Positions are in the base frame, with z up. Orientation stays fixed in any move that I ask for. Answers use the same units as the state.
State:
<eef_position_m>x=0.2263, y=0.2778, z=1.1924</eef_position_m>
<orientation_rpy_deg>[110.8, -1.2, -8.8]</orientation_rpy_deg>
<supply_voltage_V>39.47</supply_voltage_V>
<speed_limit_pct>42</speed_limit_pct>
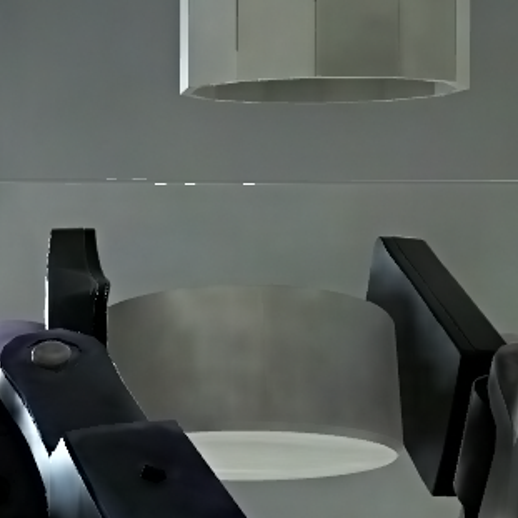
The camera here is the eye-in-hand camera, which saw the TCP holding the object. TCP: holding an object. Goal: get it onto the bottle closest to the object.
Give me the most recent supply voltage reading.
39.47 V
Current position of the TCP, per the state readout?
x=0.2263, y=0.2778, z=1.1924
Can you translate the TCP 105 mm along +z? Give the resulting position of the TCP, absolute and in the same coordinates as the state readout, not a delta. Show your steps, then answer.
Now at x=0.2263, y=0.2778, z=1.1924
Move by x=0.0000, y=0.0000, z=0.1050
x: 0.2263 + 0.0000 = 0.2263
y: 0.2778 + 0.0000 = 0.2778
z: 1.1924 + 0.1050 = 1.2974
Answer: x=0.2263, y=0.2778, z=1.2974
